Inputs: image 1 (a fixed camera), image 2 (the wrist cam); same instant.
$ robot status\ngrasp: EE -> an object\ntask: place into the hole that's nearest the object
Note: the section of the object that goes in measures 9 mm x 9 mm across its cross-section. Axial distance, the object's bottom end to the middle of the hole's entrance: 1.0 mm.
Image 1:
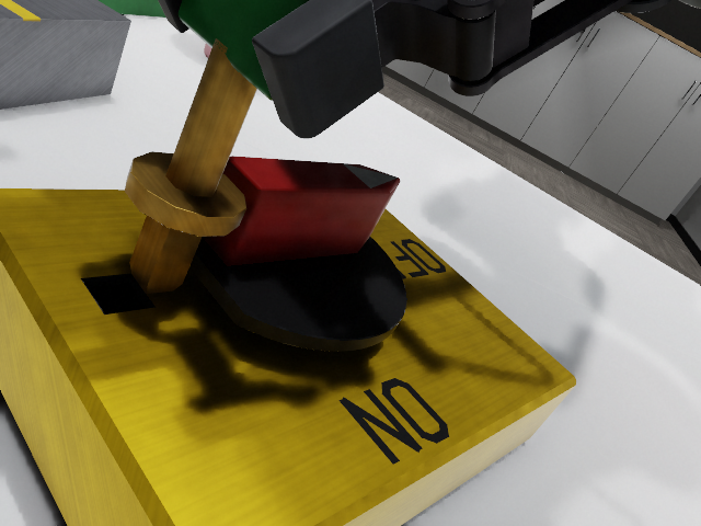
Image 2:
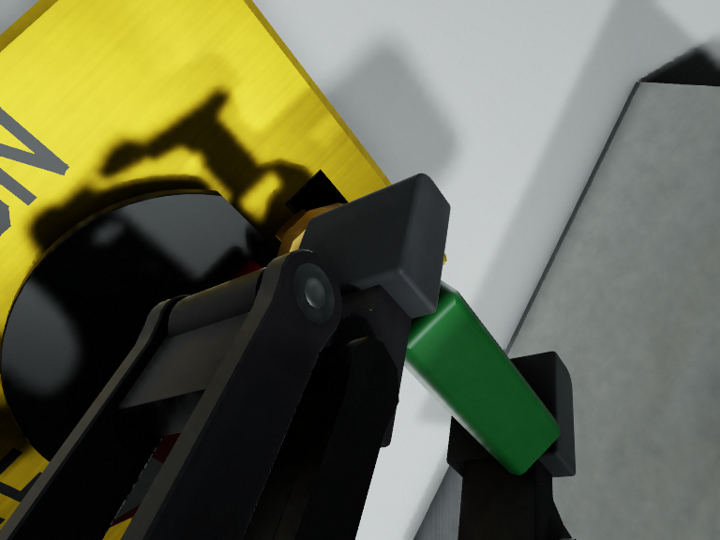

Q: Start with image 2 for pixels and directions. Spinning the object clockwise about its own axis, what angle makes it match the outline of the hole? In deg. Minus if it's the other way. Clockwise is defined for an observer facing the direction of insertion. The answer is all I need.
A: -1
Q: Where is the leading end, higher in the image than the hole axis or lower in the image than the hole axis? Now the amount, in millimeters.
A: Lower, 5.9 mm
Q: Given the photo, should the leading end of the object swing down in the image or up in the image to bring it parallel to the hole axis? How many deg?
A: Down, 1 degree
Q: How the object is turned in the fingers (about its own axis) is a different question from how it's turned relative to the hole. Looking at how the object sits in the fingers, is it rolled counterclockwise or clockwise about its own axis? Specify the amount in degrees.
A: Clockwise, 1 degree
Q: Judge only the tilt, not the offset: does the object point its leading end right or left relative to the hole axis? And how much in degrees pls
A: Right, 1 degree
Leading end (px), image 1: (152, 283)
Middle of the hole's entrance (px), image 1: (118, 293)
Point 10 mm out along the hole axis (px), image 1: (131, 256)
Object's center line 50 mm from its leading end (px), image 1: (230, 81)
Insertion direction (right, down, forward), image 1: [-0.43, 0.78, 0.45]
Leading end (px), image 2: (296, 231)
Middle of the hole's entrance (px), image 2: (317, 203)
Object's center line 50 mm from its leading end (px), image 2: (396, 315)
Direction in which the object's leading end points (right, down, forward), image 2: [-0.42, -0.33, 0.84]
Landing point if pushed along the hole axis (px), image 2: (295, 230)
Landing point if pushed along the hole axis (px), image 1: (151, 286)
